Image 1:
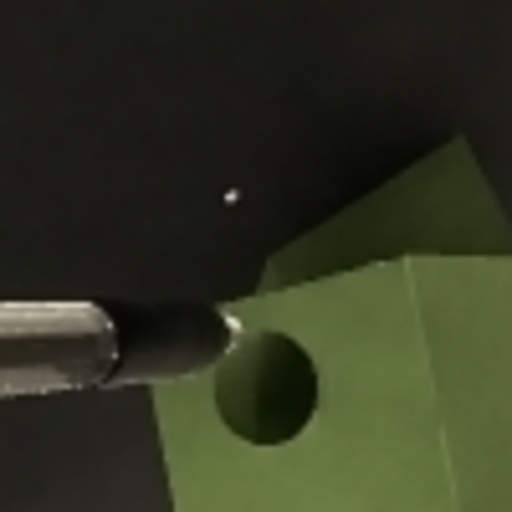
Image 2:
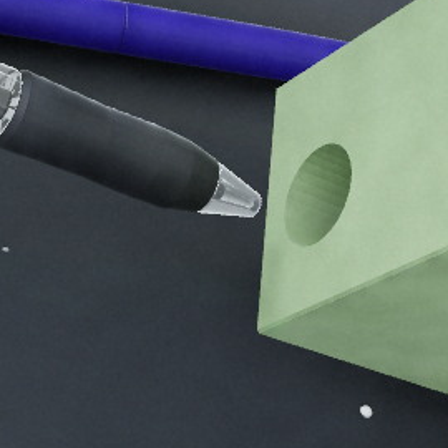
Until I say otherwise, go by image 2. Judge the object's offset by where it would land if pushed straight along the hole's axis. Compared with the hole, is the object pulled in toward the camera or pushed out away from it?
Pushed out
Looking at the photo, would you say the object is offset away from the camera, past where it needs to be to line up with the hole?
Yes
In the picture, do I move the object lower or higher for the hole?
Move it higher in the picture.
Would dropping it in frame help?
No
